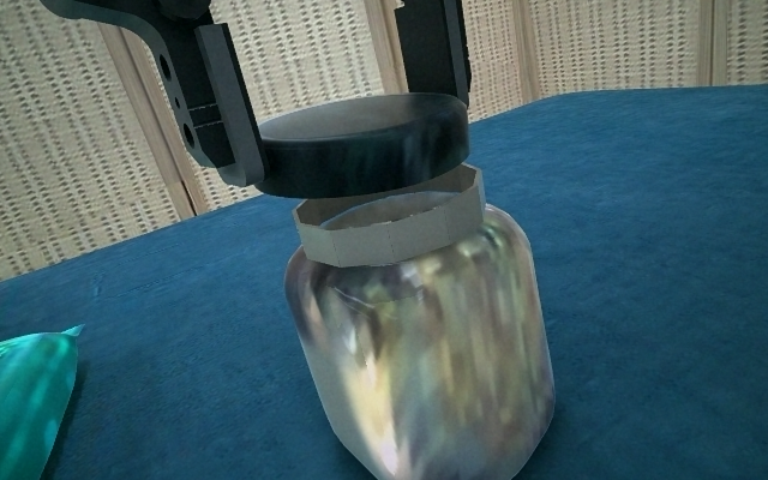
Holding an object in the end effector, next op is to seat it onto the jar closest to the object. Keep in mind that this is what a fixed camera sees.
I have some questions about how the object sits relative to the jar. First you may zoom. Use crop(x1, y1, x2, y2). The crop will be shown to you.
crop(210, 20, 600, 410)
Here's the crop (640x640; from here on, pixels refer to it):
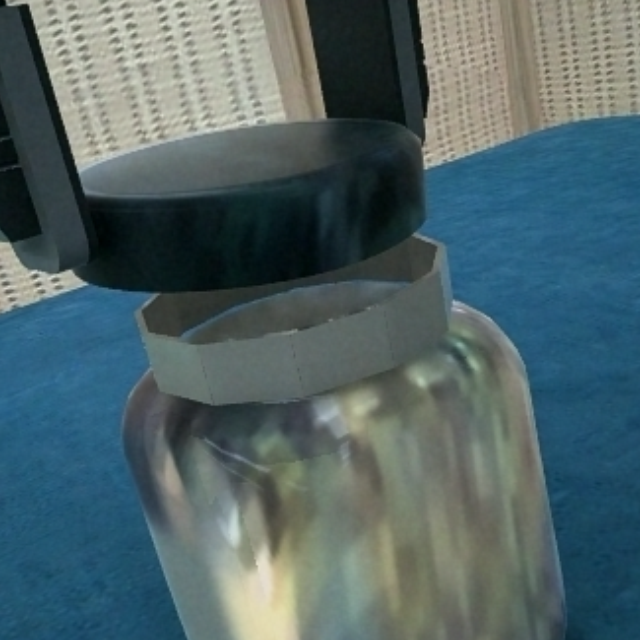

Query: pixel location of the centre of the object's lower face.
(247, 230)

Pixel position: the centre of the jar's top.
(287, 278)

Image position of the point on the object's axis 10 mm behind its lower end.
(237, 177)

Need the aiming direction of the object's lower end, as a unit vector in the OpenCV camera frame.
[0.15, 0.89, 0.42]

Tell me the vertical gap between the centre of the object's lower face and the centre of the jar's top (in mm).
11.0

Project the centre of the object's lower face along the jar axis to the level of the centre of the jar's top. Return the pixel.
(260, 284)

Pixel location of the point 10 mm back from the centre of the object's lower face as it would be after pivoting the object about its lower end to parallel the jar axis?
(234, 177)

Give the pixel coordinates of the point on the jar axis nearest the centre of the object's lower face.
(274, 223)

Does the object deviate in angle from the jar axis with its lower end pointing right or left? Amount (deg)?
4° left

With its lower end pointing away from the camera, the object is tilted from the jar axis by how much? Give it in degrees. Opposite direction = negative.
+3

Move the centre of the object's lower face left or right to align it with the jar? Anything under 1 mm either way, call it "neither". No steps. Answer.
Right

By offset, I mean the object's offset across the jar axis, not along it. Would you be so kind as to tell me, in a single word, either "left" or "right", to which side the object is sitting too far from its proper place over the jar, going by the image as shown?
left
